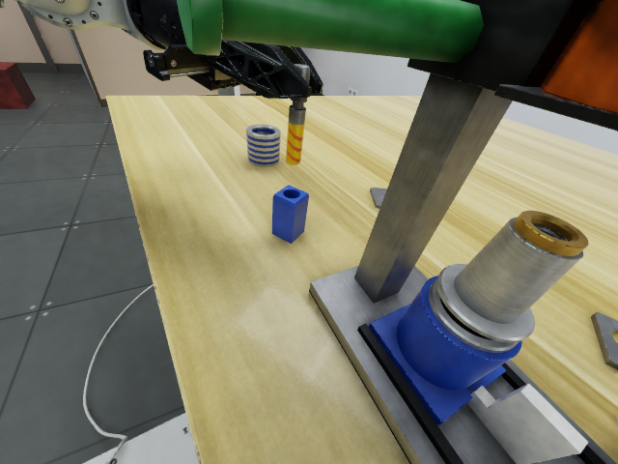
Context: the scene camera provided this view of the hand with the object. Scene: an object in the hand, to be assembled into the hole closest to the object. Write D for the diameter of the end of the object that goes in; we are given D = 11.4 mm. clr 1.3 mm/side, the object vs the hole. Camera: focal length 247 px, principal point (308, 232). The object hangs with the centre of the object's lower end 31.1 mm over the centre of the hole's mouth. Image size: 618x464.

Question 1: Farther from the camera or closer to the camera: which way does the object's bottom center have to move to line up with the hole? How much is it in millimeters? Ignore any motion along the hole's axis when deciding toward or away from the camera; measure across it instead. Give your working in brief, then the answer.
Bottom at (292, 161), hole at (291, 193)
Gap along the axis ≈ 31.1 mm
Pushed straight in, it lands at (290, 194)
Its miss has a component of 1.0 px closer to the camera
Scale that way ≈ 0.6 px/mm
Offset = 1.0 / 0.6 = 1.7 mm
Answer: farther, 1.7 mm
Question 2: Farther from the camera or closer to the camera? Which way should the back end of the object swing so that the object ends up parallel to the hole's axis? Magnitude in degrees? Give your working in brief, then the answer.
If it were straight, the object would be seen about 65° from end-on
It's seen about 64° from end-on
Its back end leans 65 - 64 = 1° closer to the camera, so its bottom points farther from the camera
Answer: farther, 1°
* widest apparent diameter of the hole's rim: 17 px
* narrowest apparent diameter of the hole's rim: 9 px
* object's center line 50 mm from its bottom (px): (299, 93)
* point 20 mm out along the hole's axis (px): (293, 173)
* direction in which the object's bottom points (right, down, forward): [-0.13, 0.74, 0.66]
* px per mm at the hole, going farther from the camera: 0.6
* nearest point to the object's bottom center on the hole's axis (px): (294, 161)
